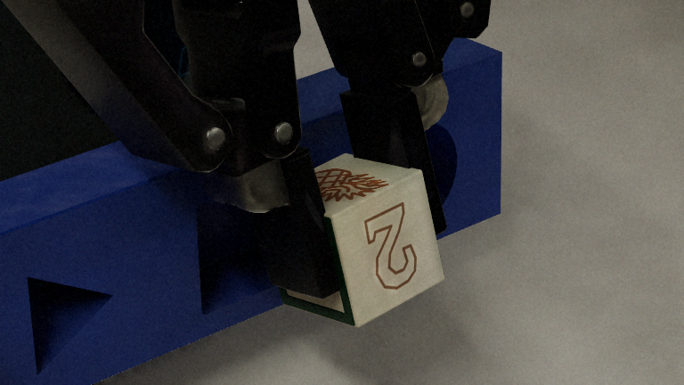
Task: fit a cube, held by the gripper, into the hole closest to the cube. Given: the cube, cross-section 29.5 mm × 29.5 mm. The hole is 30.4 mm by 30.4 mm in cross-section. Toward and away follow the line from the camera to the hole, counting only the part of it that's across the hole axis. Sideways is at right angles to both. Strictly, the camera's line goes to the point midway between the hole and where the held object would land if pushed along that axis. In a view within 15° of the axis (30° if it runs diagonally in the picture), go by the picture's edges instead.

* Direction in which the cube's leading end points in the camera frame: [-0.63, -0.15, 0.76]
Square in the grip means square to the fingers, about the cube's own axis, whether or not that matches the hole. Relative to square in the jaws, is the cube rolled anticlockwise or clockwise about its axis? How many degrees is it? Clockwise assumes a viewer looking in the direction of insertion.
1° clockwise
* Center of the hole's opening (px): [247, 242]
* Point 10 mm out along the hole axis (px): [272, 255]
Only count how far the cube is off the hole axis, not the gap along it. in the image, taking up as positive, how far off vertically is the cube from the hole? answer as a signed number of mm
+10.8 mm
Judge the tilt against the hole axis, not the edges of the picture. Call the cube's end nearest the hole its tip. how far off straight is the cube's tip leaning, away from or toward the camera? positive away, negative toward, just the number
+7°
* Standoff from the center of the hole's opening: 10.8 mm
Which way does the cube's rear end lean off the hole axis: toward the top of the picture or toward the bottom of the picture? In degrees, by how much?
8° up
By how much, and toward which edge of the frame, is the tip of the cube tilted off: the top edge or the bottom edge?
8° toward the bottom edge
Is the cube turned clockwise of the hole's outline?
No.
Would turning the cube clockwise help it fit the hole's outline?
Yes.
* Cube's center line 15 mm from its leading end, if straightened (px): [352, 248]
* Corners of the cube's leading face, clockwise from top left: [254, 196], [346, 151], [370, 258], [281, 305]
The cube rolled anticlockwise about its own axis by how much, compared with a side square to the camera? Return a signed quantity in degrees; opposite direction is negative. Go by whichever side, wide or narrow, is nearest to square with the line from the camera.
35
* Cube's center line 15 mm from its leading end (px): [352, 238]
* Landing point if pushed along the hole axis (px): [286, 214]
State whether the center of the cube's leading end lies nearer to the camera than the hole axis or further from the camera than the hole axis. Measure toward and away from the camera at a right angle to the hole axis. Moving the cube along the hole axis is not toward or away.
Further
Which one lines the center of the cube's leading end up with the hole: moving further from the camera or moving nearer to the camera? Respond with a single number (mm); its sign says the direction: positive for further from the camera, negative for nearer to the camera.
-7.3
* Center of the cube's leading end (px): [313, 228]
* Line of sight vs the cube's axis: 40°
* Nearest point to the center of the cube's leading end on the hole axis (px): [274, 257]
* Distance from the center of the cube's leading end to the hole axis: 13.0 mm
